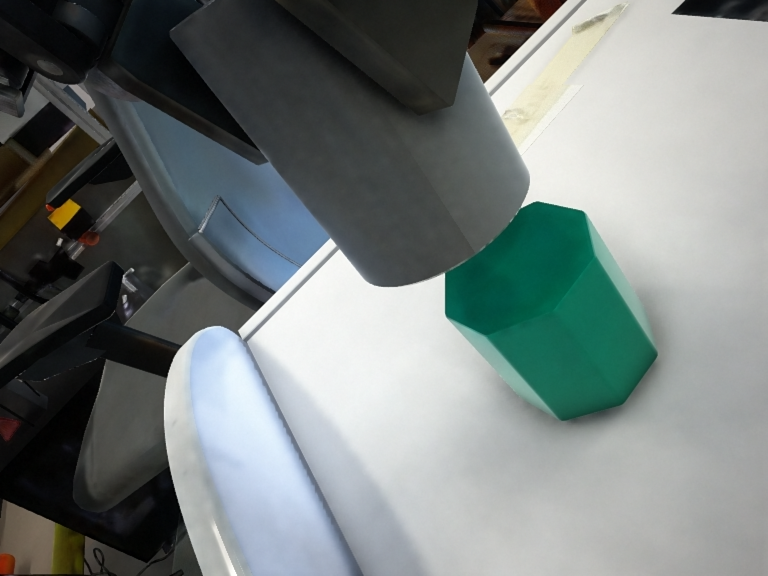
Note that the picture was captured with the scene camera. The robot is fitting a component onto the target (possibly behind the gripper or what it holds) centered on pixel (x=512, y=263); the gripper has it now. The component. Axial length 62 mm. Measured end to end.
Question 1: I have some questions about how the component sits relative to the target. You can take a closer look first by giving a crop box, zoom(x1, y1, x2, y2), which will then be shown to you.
zoom(160, 0, 630, 470)
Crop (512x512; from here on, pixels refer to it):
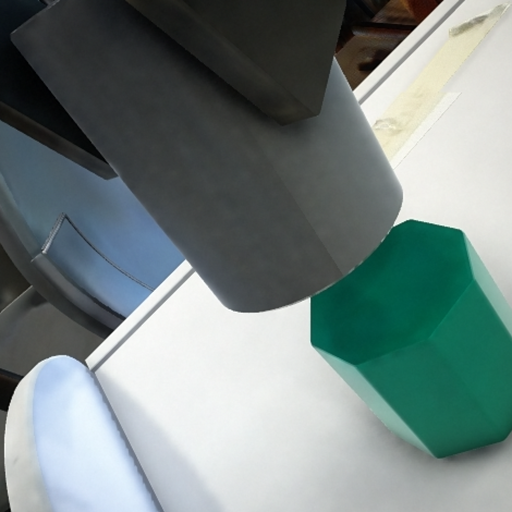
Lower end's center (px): (307, 241)
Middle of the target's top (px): (383, 286)
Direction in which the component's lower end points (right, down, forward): [0.54, 0.70, 0.47]
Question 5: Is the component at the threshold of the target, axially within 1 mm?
No
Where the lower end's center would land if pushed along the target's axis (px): (357, 303)
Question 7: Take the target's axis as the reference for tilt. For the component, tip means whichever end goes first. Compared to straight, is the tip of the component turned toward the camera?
Yes
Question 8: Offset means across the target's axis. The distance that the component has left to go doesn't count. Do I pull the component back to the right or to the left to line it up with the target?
right
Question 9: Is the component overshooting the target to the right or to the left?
left
